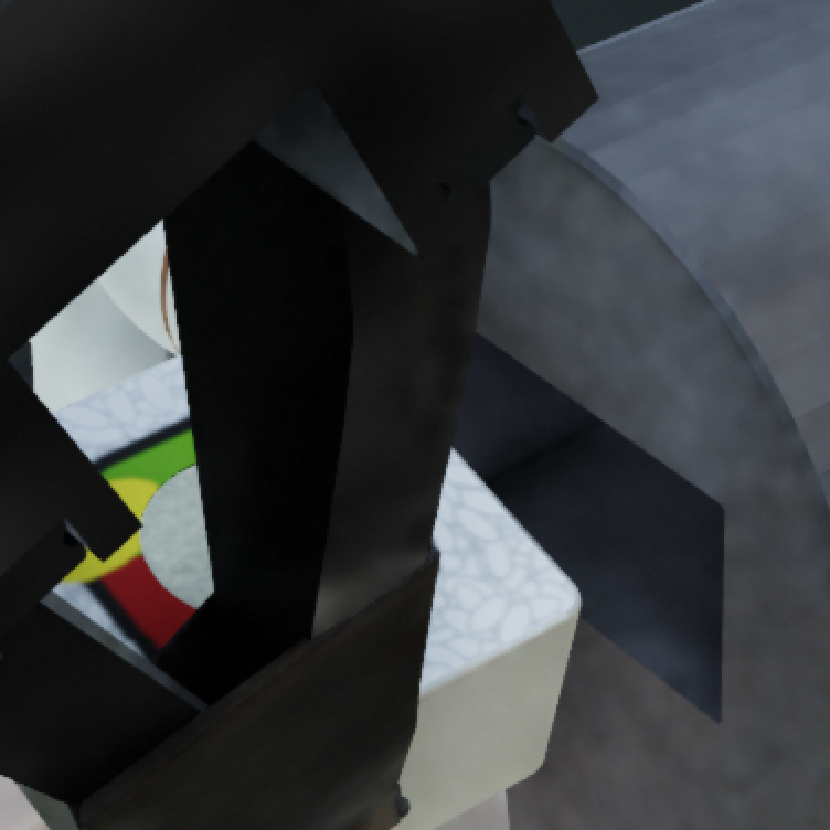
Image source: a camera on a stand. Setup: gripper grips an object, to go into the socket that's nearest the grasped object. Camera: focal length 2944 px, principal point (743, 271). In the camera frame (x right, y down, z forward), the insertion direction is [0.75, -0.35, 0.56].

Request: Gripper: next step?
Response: Roll the object 16° counterclockwise, as seen from its rear end. Shift the object 3.4 mm toward the bottom of the picture and 2.7 mm to the near side. Then push it straight in.

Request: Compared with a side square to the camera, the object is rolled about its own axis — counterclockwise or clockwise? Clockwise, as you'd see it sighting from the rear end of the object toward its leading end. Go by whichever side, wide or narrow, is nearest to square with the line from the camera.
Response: Counterclockwise

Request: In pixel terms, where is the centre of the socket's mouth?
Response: (569, 505)

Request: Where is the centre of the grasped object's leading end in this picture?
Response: (436, 524)

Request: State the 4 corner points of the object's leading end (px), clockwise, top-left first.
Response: (317, 292), (595, 598), (555, 759), (296, 460)

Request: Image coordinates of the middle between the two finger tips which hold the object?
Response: (193, 691)

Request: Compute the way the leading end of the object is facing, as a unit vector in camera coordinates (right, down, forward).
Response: [0.75, -0.36, 0.56]

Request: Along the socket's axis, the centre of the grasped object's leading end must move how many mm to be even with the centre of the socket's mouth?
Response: 10.4 mm

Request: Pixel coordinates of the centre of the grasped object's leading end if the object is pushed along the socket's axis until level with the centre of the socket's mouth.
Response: (536, 475)
